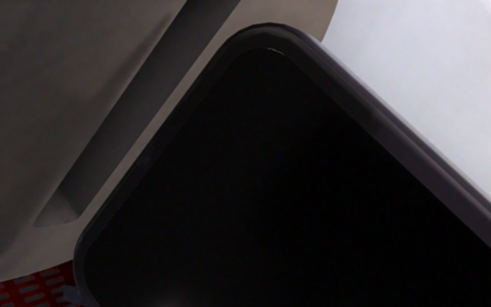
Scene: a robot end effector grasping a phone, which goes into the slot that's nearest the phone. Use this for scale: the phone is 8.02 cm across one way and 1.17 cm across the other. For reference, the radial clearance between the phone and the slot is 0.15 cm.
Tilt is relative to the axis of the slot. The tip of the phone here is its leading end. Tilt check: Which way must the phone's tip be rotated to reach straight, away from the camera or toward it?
The tip must be rotated 5° away from the camera.

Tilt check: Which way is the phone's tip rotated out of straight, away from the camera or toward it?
The tip is rotated 5° toward the camera.

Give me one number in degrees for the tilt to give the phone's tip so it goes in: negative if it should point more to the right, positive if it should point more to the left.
-4°

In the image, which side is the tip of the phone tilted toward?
Left

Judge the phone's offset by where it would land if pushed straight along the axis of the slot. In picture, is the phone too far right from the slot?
No

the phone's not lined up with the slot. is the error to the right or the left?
to the left

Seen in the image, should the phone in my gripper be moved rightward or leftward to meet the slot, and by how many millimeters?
Rightward, 1.1 mm

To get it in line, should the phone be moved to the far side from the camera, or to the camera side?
To the far side from the camera, 1.3 mm.
